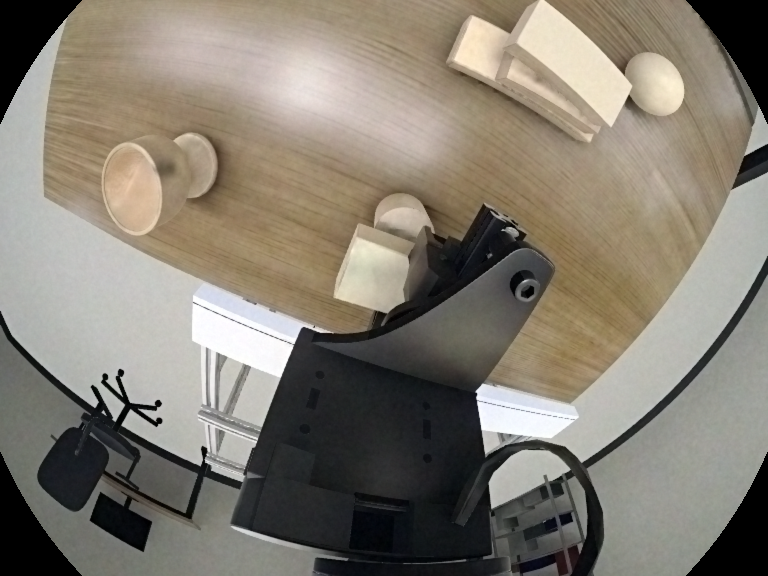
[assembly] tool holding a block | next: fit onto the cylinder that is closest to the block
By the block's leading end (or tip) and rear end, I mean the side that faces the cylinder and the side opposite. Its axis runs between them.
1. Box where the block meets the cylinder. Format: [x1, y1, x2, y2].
[300, 150, 530, 380]
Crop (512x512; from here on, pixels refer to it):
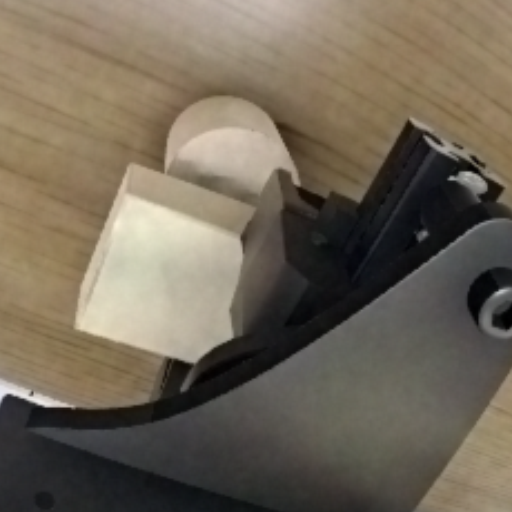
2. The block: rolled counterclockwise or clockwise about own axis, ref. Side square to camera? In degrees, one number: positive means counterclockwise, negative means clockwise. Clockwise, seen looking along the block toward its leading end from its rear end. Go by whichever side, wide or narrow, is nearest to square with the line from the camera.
-34
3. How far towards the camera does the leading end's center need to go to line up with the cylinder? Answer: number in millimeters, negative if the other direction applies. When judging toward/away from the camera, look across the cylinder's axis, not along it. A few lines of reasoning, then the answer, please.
Leading end at (245, 275), cylinder at (232, 192)
Gap along the axis ≈ 14.2 mm
Pushed straight on, it lands at (240, 243)
Its miss has a component of 51.6 px farther from the camera
Scale that way ≈ 4.11 px/mm
Offset = 51.6 / 4.11 = 12.6 mm
Answer: 12.6
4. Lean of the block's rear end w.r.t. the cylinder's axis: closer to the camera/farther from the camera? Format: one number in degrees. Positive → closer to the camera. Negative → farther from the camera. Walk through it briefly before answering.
If it were straight, the block would be seen about 30° from end-on
It's seen about 34° from end-on
Its rear end leans 34 - 30 = 4° farther from the camera, so its leading end points closer to the camera
Answer: -4
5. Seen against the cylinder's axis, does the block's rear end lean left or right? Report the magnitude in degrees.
0 degrees
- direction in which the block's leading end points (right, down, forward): [-0.02, -0.59, 0.81]
